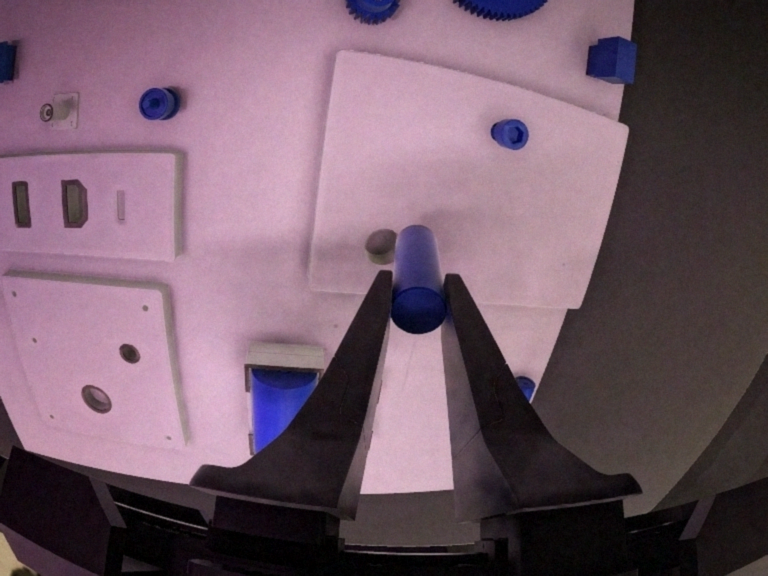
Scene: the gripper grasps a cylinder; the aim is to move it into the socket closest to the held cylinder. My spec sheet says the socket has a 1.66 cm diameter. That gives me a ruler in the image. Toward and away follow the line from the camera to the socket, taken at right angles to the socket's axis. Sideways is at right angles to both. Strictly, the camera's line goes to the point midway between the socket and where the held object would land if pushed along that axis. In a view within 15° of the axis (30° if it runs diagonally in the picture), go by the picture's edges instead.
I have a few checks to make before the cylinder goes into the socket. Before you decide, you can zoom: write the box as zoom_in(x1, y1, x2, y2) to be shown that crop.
zoom_in(340, 150, 520, 330)
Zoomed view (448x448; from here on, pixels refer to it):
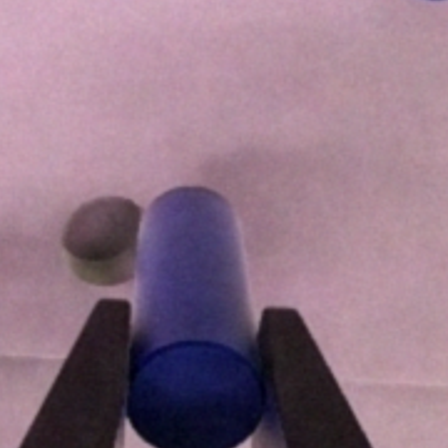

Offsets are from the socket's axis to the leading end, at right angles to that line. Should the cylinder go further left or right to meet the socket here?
left

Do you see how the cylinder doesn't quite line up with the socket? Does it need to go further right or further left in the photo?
It needs to go further left.

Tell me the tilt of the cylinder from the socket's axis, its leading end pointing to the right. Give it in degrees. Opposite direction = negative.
13

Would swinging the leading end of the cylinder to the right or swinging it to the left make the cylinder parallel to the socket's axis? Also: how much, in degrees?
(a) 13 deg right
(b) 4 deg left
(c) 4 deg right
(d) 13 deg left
d

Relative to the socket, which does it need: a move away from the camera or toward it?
away

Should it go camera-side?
No.
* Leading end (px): [190, 232]
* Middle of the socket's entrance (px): [108, 241]
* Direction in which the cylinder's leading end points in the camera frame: [0.07, -0.49, 0.87]
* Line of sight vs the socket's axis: 20 deg
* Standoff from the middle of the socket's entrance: 20.0 mm
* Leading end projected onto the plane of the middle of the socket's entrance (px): [164, 197]
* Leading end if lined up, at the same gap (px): [127, 281]
